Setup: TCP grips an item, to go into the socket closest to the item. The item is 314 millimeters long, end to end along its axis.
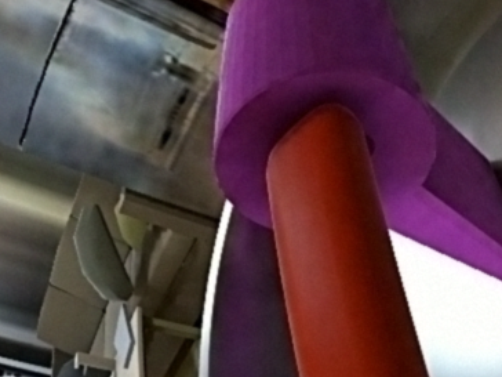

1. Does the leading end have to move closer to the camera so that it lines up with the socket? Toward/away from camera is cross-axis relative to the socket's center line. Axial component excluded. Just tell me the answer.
No
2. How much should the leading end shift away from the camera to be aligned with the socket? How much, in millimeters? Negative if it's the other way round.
9.6
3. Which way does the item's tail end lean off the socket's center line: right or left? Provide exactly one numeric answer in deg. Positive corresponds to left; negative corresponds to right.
-2
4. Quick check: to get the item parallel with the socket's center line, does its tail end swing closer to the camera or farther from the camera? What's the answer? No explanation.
Closer
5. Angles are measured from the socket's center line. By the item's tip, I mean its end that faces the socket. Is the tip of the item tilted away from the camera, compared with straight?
No
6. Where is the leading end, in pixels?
[308, 126]
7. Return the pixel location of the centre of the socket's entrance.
[327, 164]
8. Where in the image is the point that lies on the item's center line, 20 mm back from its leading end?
[327, 227]
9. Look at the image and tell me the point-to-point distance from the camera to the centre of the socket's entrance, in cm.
9.1 cm
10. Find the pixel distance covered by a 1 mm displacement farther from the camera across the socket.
4.1
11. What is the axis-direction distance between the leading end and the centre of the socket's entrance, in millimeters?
0.6
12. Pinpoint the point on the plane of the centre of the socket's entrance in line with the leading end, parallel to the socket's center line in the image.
[308, 124]
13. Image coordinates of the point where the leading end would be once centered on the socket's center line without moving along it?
[327, 167]
